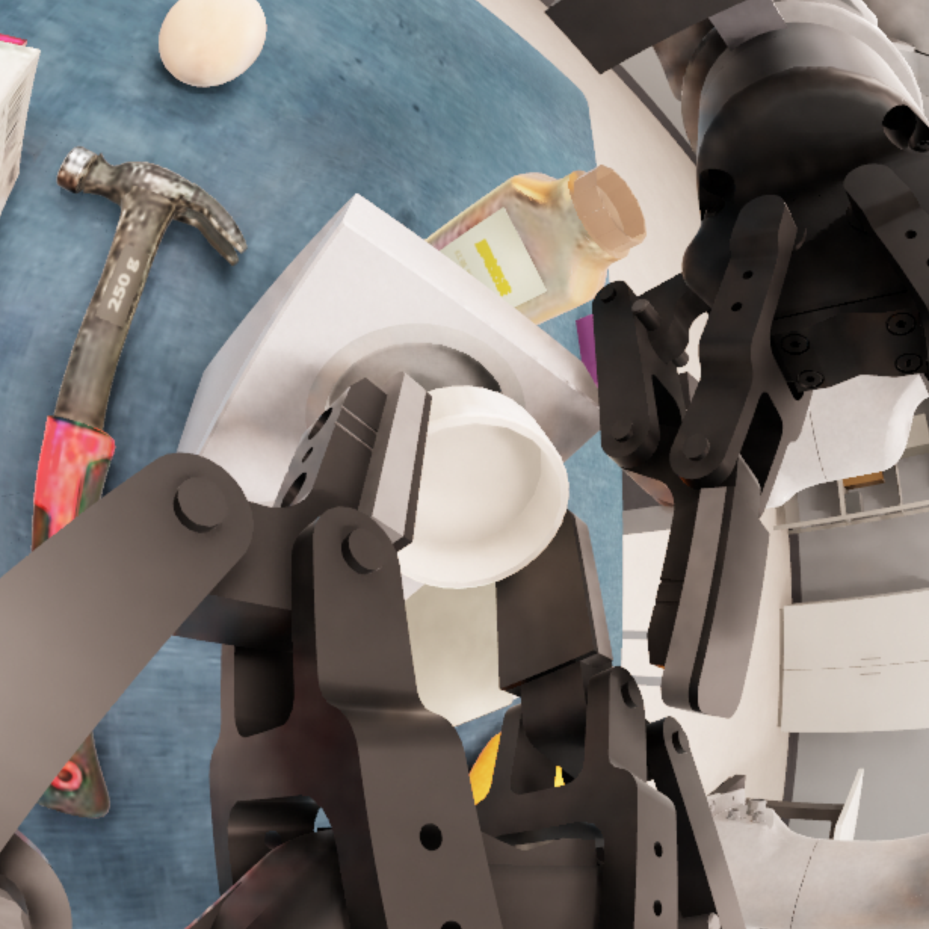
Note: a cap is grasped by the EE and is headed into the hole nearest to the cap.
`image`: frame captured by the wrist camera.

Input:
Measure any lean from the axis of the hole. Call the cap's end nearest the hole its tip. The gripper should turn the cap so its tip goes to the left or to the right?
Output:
So the tip goes to the right.

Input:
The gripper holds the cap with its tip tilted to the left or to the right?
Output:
The tip is tilted to the left.

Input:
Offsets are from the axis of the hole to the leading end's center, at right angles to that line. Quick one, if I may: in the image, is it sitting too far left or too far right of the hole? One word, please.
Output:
right

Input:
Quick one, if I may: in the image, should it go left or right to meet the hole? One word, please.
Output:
left

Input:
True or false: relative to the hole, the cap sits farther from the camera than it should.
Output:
True

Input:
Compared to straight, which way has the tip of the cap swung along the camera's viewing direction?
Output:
Away from the camera
